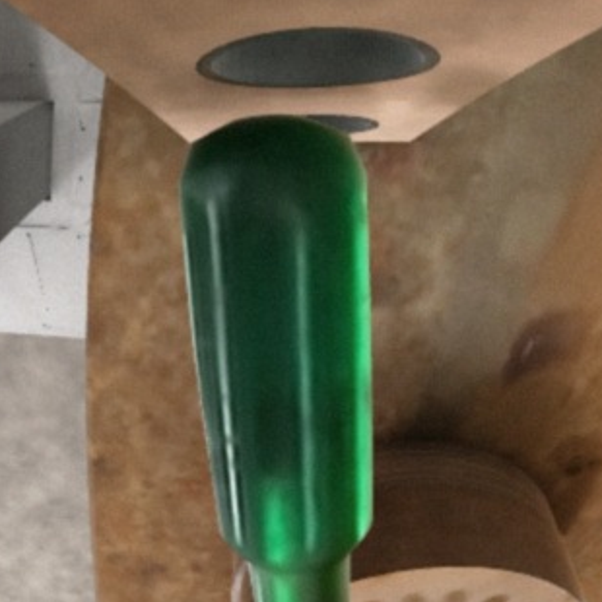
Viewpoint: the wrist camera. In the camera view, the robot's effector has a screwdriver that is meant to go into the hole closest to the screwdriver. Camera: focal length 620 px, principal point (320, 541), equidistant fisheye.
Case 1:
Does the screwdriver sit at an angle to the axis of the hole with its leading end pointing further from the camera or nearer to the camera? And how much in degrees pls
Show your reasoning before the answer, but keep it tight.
If it were straight, the screwdriver would be seen about 80° from end-on
It's seen about 81° from end-on
Its tail end leans 81 - 80 = 1° further from the camera, so its leading end points nearer to the camera
Final answer: 1° nearer

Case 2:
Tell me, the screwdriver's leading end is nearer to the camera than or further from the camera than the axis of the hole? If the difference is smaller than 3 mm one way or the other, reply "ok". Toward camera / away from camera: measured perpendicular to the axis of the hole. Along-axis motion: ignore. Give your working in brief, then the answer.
Leading end at (268, 117), hole at (318, 62)
Gap along the axis ≈ 5.9 mm
Pushed straight in, it lands at (266, 74)
Its miss has a component of 9.8 px further from the camera
Scale that way ≈ 1.94 px/mm
Offset = 9.8 / 1.94 = 5.1 mm
Final answer: Further

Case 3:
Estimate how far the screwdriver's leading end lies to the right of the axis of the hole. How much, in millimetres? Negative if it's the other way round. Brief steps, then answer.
Leading end at (268, 117), hole at (318, 62)
Gap along the axis ≈ 5.9 mm
Pushed straight in, it lands at (266, 74)
Its miss has a component of 52.3 px to the left
Scale that way ≈ 8.34 px/mm
Offset = 52.3 / 8.34 = 6.3 mm
Final answer: -6.3
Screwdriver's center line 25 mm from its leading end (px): (279, 304)
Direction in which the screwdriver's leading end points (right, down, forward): [-0.04, -0.87, -0.50]
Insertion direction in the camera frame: [-0.04, -0.87, -0.48]
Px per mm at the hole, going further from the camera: 2.1
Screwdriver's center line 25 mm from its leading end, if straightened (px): (279, 304)
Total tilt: 1°
